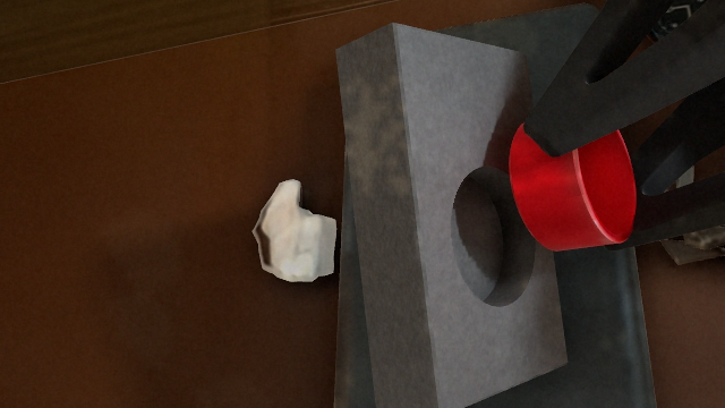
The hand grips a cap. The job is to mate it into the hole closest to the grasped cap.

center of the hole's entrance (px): x=496, y=235
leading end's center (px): x=542, y=185
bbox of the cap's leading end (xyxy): [506, 121, 573, 251]
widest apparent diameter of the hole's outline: 141 px
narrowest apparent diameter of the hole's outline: 83 px
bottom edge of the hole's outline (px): x=506, y=305
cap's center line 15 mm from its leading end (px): x=606, y=171
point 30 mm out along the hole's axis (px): x=627, y=221
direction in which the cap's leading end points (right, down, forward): [-0.72, 0.19, 0.67]
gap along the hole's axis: 6 mm
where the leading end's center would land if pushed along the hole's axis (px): x=518, y=189
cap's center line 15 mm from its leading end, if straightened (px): x=604, y=175
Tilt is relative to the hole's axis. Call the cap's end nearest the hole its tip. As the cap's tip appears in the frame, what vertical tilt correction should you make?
Tip tilted up
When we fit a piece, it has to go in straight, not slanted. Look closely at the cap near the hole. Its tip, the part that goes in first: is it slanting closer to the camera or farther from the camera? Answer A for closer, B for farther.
A
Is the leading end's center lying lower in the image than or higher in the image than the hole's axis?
higher
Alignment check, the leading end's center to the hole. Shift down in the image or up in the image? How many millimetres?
down, 10 mm
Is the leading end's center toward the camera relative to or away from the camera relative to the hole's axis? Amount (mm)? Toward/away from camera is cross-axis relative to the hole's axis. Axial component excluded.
away, 12 mm
